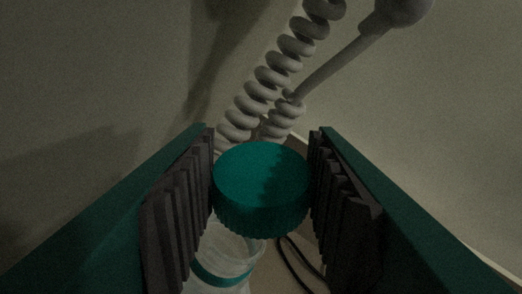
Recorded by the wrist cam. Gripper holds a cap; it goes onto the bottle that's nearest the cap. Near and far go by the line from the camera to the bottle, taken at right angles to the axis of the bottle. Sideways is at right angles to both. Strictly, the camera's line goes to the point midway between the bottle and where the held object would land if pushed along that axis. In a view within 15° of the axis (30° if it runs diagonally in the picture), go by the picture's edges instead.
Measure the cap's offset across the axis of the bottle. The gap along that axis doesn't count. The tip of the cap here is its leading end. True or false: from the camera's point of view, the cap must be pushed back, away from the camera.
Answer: True
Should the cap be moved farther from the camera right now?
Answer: Yes
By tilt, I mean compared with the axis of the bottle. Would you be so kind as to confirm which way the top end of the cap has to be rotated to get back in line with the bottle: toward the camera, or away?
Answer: Away
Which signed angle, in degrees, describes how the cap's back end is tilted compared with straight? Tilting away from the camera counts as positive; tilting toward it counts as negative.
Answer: -15.7°
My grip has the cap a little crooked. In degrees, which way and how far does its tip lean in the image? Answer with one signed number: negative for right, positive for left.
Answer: -22.4°
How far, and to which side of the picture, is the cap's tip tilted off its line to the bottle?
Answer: 22.4° to the right
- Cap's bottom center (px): (261, 196)
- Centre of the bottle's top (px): (236, 227)
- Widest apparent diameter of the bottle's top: 73 px
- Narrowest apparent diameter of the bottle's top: 55 px
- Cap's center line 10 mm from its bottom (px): (261, 173)
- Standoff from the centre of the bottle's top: 22 mm
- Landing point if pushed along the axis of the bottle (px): (233, 234)
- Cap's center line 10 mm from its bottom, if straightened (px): (276, 175)
